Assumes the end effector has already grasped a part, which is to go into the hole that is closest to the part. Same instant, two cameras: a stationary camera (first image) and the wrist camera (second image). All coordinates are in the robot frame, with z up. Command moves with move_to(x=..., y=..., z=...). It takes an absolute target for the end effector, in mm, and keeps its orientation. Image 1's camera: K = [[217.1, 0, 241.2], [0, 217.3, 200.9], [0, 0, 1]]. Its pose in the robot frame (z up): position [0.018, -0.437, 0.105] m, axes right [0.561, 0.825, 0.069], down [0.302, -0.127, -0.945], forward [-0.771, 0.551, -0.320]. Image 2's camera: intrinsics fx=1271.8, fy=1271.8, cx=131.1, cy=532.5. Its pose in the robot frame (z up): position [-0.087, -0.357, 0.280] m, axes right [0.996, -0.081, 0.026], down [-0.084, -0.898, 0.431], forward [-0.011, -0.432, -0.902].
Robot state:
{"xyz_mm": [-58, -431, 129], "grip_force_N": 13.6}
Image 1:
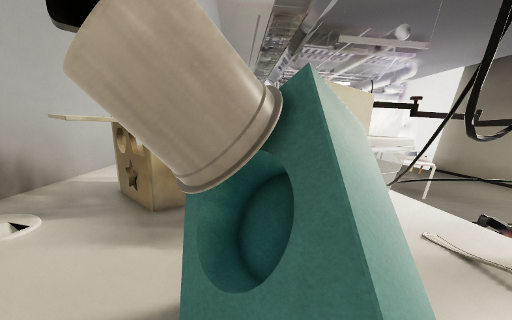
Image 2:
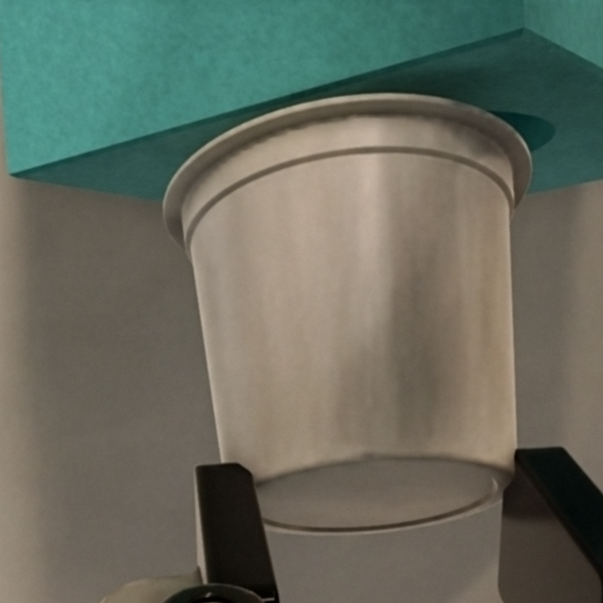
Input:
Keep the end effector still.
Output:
move_to(x=-58, y=-431, z=129)

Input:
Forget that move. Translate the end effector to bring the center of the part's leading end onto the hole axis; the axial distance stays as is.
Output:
move_to(x=-47, y=-441, z=105)
